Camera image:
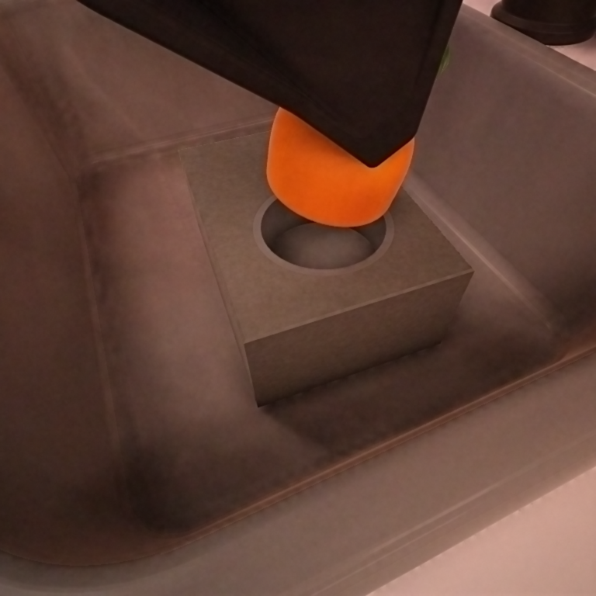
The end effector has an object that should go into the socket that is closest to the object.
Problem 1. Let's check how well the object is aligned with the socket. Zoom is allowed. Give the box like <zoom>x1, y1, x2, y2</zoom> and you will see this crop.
<zoom>190, 80, 420, 310</zoom>
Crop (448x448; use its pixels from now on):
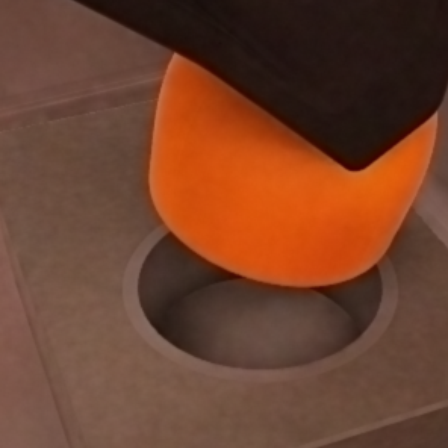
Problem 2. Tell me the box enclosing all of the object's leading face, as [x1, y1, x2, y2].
[148, 116, 392, 289]
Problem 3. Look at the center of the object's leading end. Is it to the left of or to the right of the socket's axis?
Right
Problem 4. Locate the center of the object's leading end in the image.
[273, 196]
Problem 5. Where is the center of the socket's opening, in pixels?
[258, 279]
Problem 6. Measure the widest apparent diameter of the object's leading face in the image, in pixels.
251 px
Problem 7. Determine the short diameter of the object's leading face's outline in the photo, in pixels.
164 px
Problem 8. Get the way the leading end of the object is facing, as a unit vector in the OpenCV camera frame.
[-0.17, 0.55, 0.82]
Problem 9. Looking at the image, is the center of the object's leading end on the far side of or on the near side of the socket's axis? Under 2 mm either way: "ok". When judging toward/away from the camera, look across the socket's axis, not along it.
Far side
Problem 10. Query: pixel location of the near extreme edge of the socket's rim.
[254, 370]
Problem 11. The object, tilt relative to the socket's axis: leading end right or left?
Left
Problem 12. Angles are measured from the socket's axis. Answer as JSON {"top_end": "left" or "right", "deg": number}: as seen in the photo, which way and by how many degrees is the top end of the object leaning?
{"top_end": "right", "deg": 11}
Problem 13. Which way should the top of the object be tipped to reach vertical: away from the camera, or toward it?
away
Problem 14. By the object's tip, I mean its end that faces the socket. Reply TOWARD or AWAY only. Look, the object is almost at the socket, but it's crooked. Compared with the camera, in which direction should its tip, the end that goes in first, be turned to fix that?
TOWARD
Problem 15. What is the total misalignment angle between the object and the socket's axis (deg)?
12°
